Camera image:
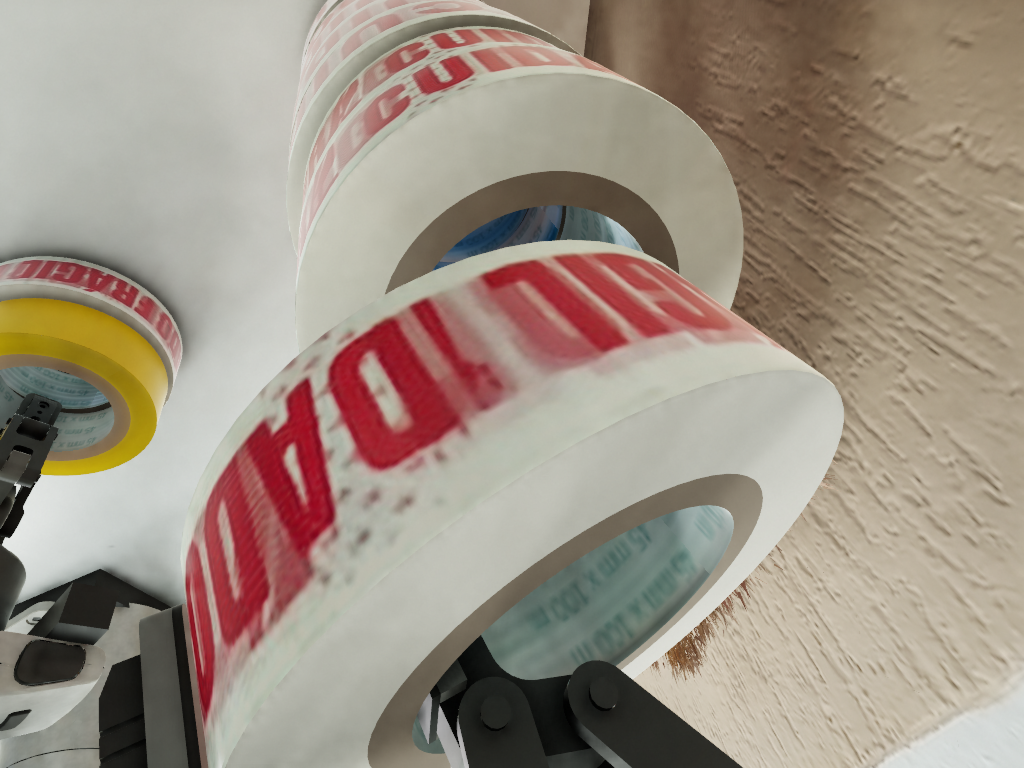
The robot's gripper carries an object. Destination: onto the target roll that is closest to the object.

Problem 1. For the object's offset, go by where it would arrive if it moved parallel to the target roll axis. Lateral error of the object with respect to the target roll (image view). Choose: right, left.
Left

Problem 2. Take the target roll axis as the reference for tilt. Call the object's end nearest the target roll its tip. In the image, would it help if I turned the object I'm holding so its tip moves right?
Yes

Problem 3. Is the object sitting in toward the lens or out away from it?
out

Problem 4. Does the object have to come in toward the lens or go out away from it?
in

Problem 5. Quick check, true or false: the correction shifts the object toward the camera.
True

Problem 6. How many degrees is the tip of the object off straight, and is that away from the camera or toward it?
6.9°, toward the camera

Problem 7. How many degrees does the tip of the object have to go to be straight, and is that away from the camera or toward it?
6.9°, away from the camera
